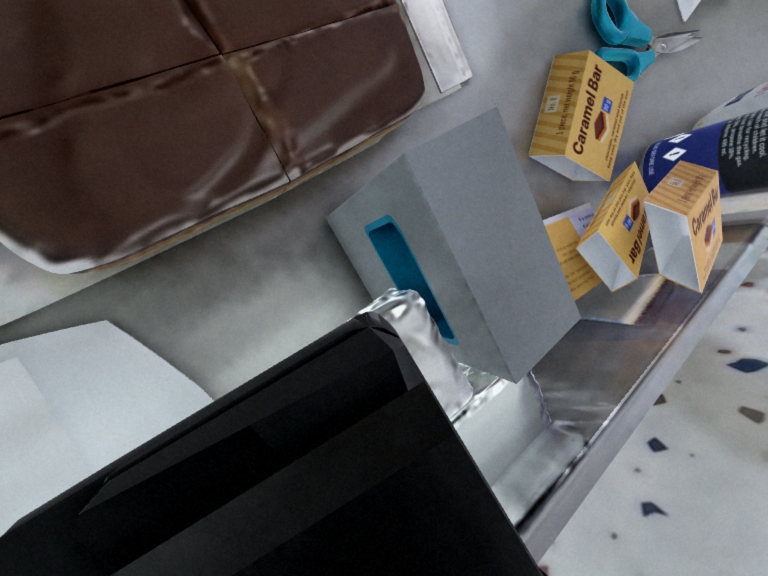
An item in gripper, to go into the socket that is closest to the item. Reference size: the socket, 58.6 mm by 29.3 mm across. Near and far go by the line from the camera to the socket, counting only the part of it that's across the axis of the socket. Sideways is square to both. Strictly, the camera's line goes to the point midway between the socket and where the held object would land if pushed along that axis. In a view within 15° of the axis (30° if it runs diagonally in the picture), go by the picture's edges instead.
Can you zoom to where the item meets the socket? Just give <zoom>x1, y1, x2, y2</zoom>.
<zoom>260, 180, 600, 520</zoom>
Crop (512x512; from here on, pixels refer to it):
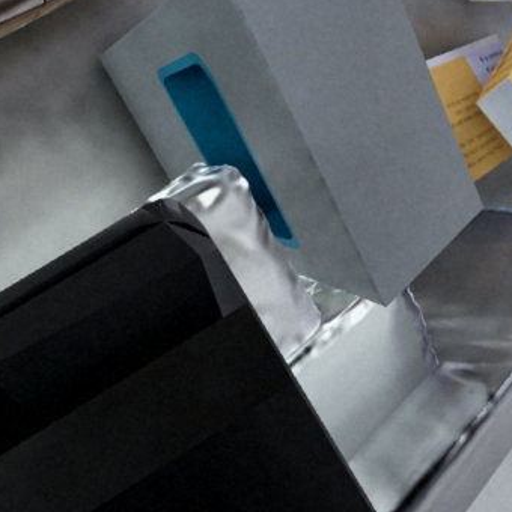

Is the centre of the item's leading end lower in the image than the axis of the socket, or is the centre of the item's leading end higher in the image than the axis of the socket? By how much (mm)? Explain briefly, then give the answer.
Leading end at (264, 237), socket at (225, 156)
Gap along the axis ≈ 5.0 mm
Pushed straight in, it lands at (276, 227)
Its miss has a component of 87.0 px down in the image
Scale that way ≈ 3.34 px/mm
Offset = 87.0 / 3.34 = 26.0 mm
So: 26.0 mm lower

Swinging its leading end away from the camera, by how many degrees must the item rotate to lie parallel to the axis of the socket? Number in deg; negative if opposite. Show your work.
Leading end at (264, 237)
10 mm back along its center line: (239, 257)
If it were straight, that would be at (239, 257)
The difference has a component of 0.5 px away from the camera
At about 1.14 px/mm, that's 0.5 / 1.14 = 0.4 mm
Its tail end leans asin(0.4 / 10) = 2° that way, so its leading end points towards the camera
So: 2

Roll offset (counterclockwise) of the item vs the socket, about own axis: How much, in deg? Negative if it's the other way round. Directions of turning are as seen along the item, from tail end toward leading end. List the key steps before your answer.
Across its leading end, its midline runs from (222, 161) to (302, 305)
Matched to the socket, that would run from (221, 160) to (303, 306)
So it's rolled about 1° clockwise
So: -1

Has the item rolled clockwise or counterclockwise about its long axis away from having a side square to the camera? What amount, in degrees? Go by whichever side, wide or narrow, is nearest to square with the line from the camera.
30° clockwise
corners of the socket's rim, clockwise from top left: (160, 78), (201, 60), (296, 243), (243, 228)
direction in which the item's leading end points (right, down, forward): [0.78, -0.55, 0.31]
